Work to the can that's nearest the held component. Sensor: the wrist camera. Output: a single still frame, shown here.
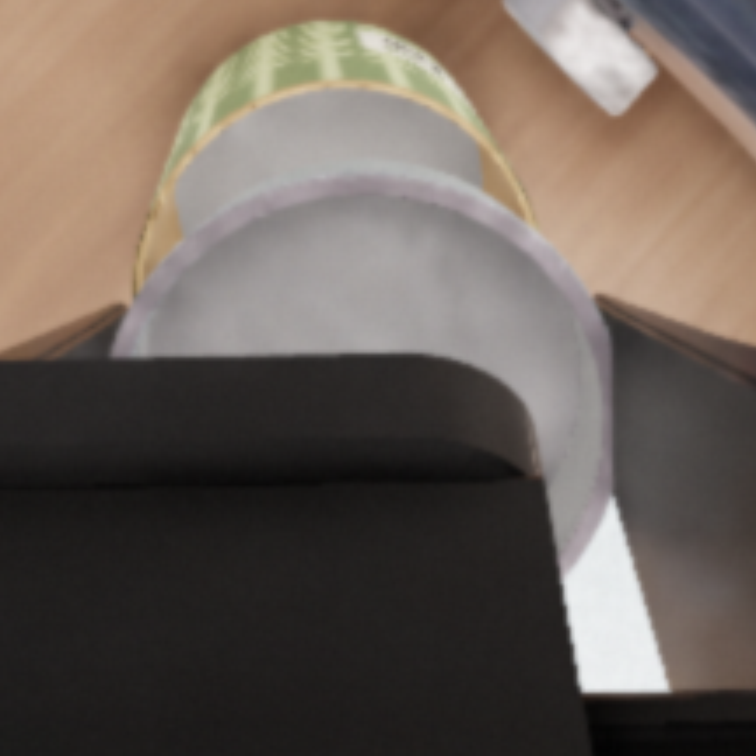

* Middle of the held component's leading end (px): [361, 374]
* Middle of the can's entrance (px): [341, 287]
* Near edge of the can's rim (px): [312, 89]
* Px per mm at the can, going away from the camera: 6.6
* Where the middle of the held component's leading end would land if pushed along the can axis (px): [349, 296]
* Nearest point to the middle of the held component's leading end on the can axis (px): [352, 363]

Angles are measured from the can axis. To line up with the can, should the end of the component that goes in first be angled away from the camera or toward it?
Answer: away

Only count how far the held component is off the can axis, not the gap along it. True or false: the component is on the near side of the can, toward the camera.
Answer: False

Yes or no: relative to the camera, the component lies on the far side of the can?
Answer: Yes
